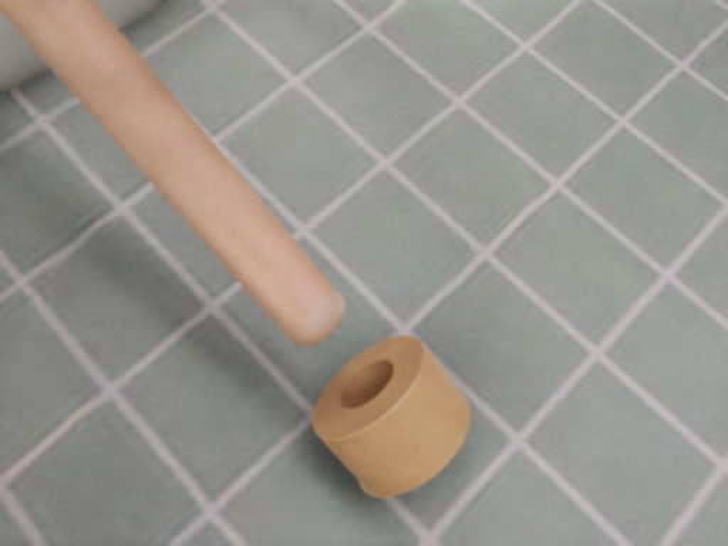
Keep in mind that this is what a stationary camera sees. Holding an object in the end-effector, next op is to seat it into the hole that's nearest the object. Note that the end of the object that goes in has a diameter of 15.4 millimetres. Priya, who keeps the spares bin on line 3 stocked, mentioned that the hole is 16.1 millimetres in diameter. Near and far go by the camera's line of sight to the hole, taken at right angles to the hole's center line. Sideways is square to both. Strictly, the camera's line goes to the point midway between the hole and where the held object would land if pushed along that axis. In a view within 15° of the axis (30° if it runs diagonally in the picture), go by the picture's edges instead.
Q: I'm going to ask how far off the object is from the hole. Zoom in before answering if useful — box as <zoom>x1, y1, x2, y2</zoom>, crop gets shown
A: <zoom>160, 160, 480, 480</zoom>
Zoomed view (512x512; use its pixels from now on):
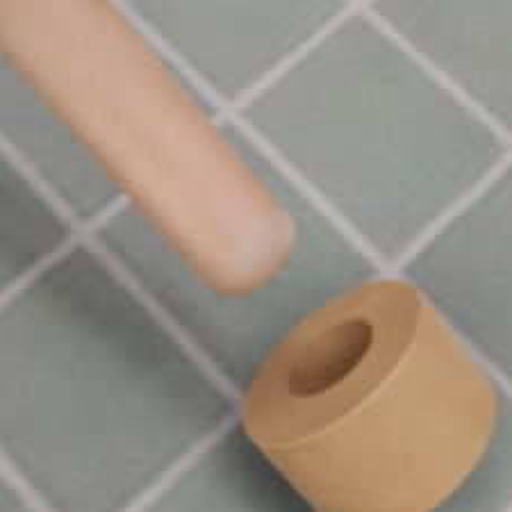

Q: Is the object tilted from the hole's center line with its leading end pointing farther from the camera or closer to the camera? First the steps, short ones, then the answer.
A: Leading end at [265, 271]
30 mm back along its center line: [124, 108]
If it were straight, that would be at [128, 107]
The difference has a component of 3.4 px farther from the camera
At about 1.05 px/mm, that's 3.4 / 1.05 = 3.2 mm
Its tail end leans asin(3.2 / 30) = 6° that way, so its leading end points closer to the camera
=> Closer

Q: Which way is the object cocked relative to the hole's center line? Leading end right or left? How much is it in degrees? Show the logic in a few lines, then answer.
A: Leading end at [265, 271]
30 mm back along its center line: [124, 108]
If it were straight, that would be at [128, 107]
The difference has a component of 3.0 px left
At about 7.54 px/mm, that's 3.0 / 7.54 = 0.4 mm
Its tail end leans asin(0.4 / 30) = 1° that way, so its leading end points right
=> 1 degree right

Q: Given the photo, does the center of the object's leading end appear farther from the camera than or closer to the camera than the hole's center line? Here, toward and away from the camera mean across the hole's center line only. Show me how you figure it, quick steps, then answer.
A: Leading end at [265, 271], hole at [329, 356]
Gap along the axis ≈ 19.8 mm
Pushed straight in, it lands at [345, 366]
Its miss has a component of 17.6 px closer to the camera
Scale that way ≈ 3.08 px/mm
Offset = 17.6 / 3.08 = 5.7 mm
=> Closer

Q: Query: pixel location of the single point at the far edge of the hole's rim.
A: [315, 339]

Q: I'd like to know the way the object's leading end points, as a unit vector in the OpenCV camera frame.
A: [0.62, 0.75, 0.22]

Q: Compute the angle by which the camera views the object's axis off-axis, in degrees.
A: 76

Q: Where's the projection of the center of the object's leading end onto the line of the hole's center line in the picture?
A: [252, 264]
